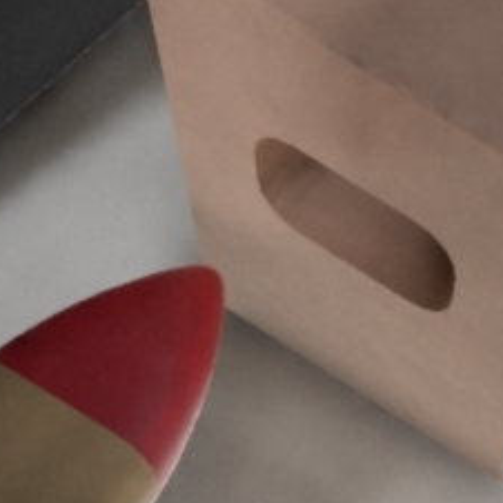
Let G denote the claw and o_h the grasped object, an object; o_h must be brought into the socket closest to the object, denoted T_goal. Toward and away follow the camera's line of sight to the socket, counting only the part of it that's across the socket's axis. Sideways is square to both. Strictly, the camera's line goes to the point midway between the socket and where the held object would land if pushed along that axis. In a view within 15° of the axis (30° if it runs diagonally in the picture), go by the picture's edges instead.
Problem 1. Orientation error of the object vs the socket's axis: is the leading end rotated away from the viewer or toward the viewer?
away

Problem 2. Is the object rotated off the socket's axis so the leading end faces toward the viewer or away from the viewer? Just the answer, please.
away
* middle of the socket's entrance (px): (353, 227)
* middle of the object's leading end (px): (212, 274)
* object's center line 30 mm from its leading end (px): (38, 465)
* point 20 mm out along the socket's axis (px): (252, 346)
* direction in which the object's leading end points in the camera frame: [0.47, -0.70, 0.54]
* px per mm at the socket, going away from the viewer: 3.4
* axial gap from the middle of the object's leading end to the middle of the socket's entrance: 15.1 mm
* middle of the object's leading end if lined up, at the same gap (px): (278, 315)
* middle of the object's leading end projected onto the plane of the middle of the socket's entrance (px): (290, 188)
